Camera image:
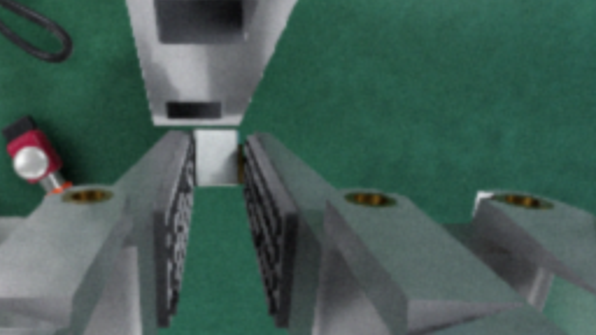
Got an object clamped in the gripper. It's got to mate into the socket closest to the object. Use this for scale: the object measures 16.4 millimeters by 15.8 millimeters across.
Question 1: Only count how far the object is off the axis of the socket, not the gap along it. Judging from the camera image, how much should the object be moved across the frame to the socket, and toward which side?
4 mm toward the left

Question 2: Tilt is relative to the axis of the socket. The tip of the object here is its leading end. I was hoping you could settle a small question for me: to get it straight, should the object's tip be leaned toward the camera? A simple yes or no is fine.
No
